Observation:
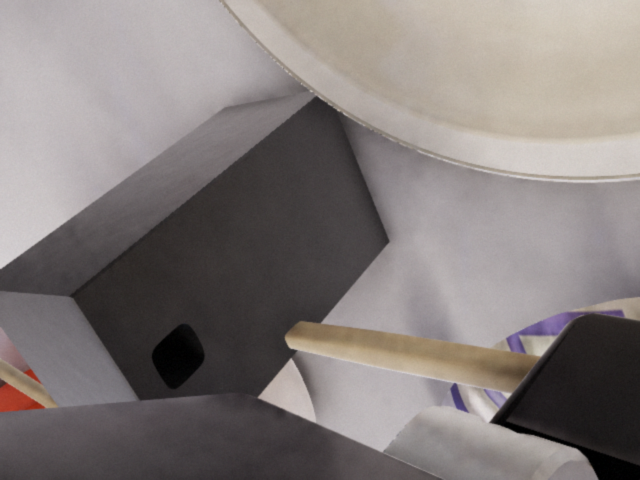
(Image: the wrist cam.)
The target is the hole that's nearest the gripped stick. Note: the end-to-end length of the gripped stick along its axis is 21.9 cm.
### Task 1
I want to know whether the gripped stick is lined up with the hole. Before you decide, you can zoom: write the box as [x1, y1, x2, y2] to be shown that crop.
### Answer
[110, 130, 460, 480]
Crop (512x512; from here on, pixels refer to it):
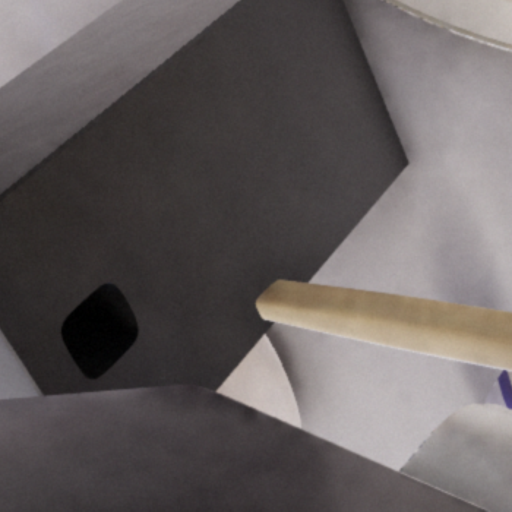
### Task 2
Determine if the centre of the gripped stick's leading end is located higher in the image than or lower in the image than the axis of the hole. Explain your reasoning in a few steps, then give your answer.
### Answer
Leading end at (270, 299), hole at (101, 330)
Gap along the axis ≈ 16.3 mm
Pushed straight in, it lands at (182, 289)
Its miss has a component of 51.0 px up in the image
Scale that way ≈ 7.71 px/mm
Offset = 51.0 / 7.71 = 6.6 mm
So: higher
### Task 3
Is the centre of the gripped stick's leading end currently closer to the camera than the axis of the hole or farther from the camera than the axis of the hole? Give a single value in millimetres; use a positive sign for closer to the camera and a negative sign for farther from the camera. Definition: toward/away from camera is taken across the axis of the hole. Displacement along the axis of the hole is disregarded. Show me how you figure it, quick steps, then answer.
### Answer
Leading end at (270, 299), hole at (101, 330)
Gap along the axis ≈ 16.3 mm
Pushed straight in, it lands at (182, 289)
Its miss has a component of 74.3 px farther from the camera
Scale that way ≈ 5.82 px/mm
Offset = 74.3 / 5.82 = 12.8 mm
So: -12.8
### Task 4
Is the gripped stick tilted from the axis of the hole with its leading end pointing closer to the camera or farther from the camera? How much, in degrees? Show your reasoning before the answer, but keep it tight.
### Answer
Leading end at (270, 299)
30 mm back along its center line: (456, 331)
If it were straight, that would be at (474, 320)
The difference has a component of 15.0 px closer to the camera
At about 5.08 px/mm, that's 15.0 / 5.08 = 3.0 mm
Its tail end leans asin(3.0 / 30) = 6° that way, so its leading end points farther from the camera
So: 6 degrees farther
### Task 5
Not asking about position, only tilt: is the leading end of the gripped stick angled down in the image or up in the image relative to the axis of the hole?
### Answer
up
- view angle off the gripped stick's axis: 42 degrees
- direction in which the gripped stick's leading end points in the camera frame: [-0.68, -0.02, 0.73]
